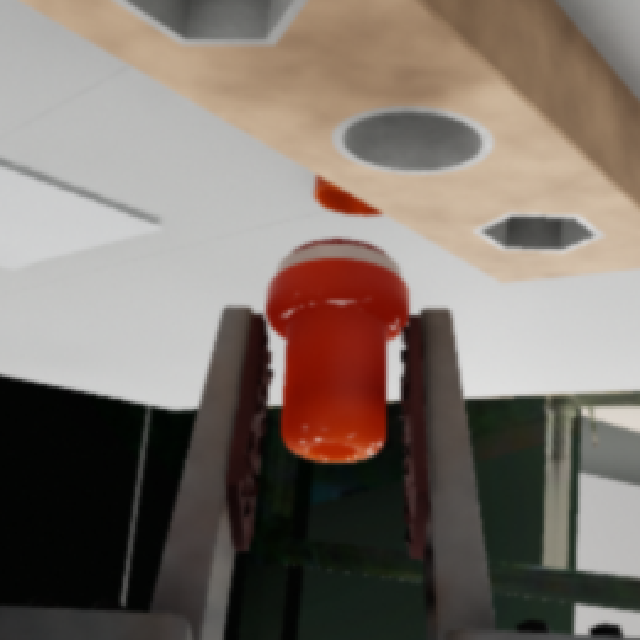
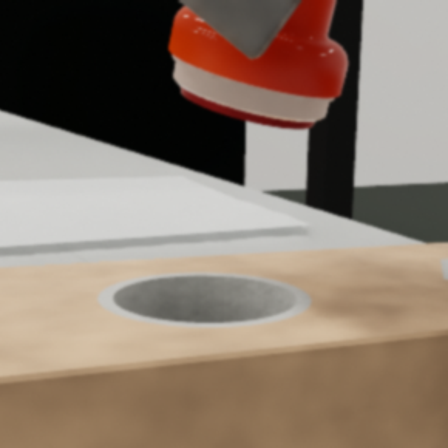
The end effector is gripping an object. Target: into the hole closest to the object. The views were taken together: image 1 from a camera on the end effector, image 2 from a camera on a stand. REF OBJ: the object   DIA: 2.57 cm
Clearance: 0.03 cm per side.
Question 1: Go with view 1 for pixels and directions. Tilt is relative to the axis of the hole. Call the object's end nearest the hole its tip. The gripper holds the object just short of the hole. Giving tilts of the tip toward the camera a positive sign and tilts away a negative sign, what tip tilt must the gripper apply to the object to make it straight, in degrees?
+13°

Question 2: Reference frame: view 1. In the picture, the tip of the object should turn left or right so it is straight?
right

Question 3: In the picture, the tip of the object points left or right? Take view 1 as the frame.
left

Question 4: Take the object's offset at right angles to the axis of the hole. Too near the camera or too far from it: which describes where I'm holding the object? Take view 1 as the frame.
Too near the camera.

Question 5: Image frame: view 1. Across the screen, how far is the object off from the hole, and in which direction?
11.6 mm to the left

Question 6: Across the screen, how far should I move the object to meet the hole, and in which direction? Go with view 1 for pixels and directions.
11.6 mm to the right
